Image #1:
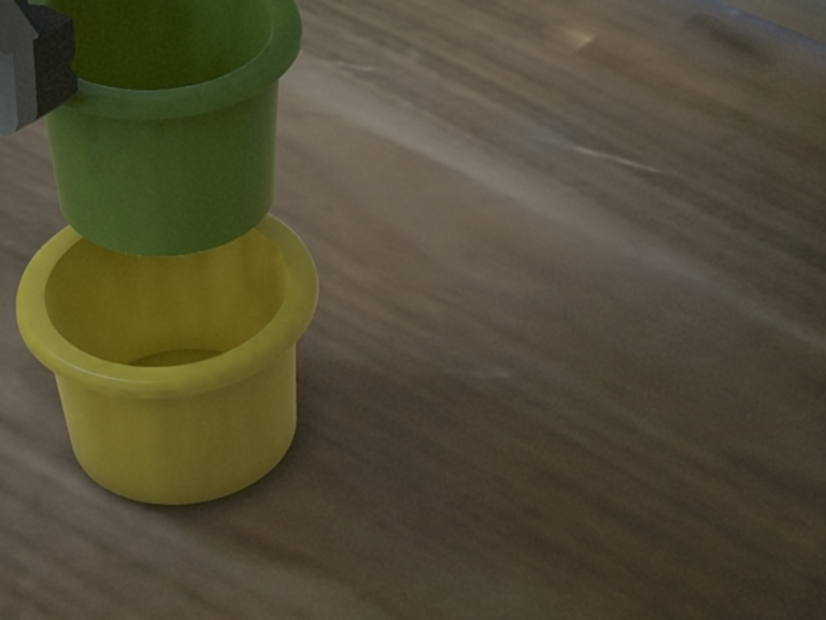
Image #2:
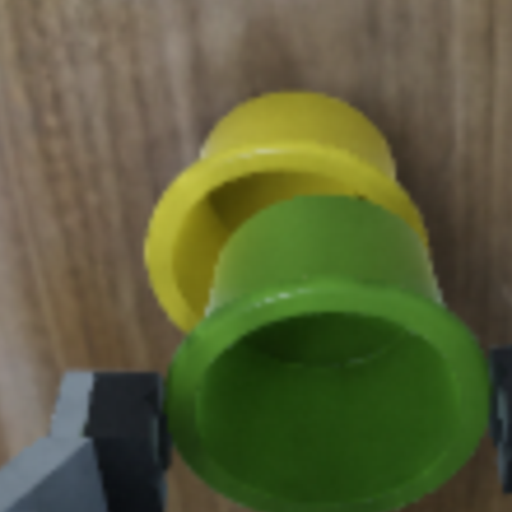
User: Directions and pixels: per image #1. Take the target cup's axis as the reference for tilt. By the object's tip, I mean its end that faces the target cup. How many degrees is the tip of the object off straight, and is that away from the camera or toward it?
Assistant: 3°, toward the camera
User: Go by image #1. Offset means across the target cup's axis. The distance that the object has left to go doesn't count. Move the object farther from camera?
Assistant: No
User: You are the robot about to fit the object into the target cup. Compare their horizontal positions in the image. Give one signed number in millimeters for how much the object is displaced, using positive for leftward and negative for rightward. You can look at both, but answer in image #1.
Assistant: -2.2 mm
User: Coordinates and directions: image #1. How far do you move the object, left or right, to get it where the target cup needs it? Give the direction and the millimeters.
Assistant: 2.2 mm left
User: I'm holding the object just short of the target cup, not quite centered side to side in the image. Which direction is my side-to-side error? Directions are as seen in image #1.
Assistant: Rightward.
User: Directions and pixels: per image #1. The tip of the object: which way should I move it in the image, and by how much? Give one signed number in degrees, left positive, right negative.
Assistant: -2°
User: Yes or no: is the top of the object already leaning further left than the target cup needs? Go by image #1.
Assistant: no
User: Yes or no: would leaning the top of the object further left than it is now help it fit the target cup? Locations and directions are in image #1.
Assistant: yes
